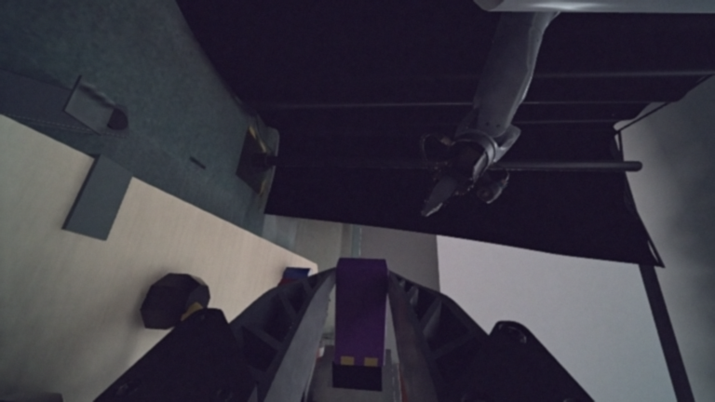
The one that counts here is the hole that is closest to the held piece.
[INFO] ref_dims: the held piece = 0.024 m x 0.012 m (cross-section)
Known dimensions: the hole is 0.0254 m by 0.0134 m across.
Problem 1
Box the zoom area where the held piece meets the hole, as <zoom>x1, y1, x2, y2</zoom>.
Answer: <zoom>230, 172, 460, 402</zoom>
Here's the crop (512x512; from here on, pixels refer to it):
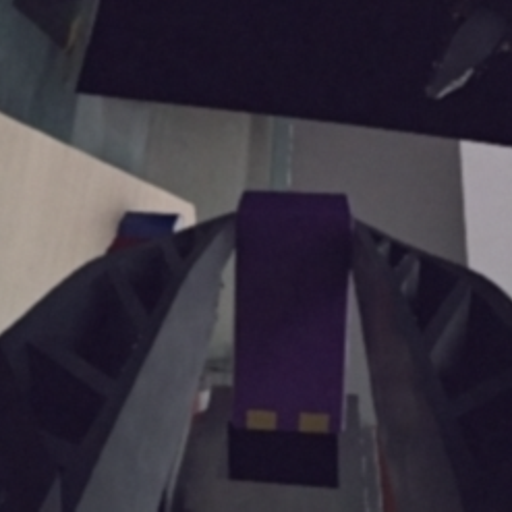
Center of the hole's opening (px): [279, 452]
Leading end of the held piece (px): [288, 412]
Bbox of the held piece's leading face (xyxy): [230, 390, 344, 437]
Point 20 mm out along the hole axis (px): [279, 378]
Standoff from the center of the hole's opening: 4.7 mm
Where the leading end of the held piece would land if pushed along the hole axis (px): [287, 428]
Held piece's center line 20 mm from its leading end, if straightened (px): [288, 338]
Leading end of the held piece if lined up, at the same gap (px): [279, 435]

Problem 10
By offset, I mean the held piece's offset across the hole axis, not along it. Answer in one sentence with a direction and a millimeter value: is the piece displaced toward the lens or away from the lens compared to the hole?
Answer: It is displaced 5.5 mm away from the lens.

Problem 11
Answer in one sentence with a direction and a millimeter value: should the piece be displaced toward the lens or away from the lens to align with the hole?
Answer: It should be displaced 5.5 mm toward the lens.

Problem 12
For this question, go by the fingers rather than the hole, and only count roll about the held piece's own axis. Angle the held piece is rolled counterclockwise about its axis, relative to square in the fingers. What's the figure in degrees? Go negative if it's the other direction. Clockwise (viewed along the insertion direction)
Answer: +1

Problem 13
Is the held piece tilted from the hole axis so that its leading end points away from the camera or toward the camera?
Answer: Toward

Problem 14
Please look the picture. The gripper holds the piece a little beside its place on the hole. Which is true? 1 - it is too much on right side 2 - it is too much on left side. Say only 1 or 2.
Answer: 1

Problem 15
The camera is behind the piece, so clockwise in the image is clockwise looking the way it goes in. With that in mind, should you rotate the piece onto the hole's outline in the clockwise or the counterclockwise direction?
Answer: Rotate it in the clockwise direction.

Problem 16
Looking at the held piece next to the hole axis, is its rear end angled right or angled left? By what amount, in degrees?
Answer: 1° right
